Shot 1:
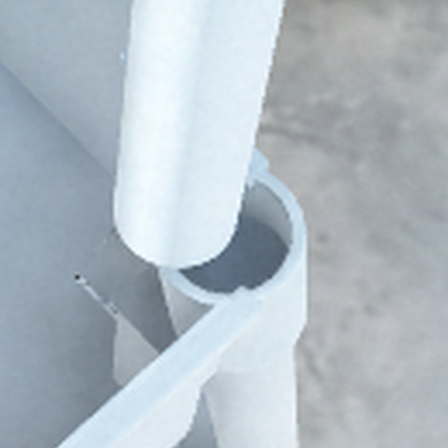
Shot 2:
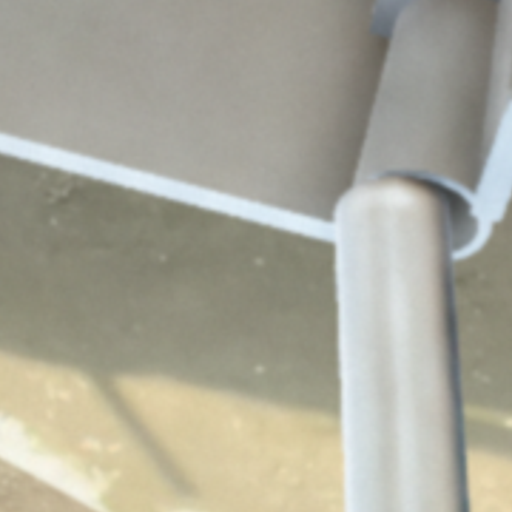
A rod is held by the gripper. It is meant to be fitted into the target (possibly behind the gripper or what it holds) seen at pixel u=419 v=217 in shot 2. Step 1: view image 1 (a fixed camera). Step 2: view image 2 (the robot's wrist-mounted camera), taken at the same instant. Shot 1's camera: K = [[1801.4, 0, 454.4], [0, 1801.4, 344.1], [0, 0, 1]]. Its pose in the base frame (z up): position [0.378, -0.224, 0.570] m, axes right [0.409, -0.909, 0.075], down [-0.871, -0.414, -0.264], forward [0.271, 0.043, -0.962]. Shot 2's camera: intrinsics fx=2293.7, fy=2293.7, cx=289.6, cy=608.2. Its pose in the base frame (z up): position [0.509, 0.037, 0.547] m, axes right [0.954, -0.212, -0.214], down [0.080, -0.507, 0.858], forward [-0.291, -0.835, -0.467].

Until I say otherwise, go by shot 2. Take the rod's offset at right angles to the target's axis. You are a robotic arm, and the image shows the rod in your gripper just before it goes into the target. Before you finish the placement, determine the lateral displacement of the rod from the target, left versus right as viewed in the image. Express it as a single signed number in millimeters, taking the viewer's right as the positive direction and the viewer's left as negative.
-3.6 mm

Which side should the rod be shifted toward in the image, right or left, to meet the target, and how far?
Right, 3.6 mm

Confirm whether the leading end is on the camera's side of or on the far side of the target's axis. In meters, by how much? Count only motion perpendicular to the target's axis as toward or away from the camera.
0.0050 m to the camera's side

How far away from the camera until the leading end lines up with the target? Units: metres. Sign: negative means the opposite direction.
0.0050

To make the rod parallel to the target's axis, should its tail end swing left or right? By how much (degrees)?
13° left

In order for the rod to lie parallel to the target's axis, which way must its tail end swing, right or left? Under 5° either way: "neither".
Left
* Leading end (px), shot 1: [175, 215]
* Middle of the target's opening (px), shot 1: [228, 233]
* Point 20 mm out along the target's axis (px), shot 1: [219, 173]
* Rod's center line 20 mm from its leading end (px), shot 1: [189, 122]
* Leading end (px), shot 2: [392, 210]
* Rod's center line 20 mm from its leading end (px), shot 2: [399, 343]
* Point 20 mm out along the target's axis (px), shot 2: [389, 344]
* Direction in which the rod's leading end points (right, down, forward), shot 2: [-0.02, -0.88, 0.48]
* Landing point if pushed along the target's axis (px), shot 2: [398, 186]
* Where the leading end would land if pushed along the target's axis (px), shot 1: [177, 226]

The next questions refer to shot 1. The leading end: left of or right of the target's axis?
Left

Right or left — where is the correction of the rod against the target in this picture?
Right
